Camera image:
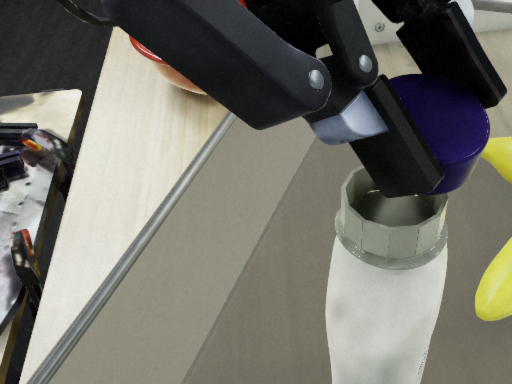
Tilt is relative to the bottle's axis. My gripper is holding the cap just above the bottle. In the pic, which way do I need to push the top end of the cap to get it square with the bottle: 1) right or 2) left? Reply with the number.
2

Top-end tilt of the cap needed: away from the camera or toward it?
The top end needs tilting 10° away from the camera.

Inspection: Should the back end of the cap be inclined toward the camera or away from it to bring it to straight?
The back end should be inclined 10° away from the camera.

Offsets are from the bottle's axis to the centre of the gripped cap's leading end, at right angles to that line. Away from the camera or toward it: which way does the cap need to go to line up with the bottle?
toward

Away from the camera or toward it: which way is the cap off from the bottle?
away

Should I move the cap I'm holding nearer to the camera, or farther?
I should move it nearer.

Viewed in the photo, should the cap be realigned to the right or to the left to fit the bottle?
Left

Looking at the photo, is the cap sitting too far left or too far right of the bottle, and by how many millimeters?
Too far right, 5.4 mm
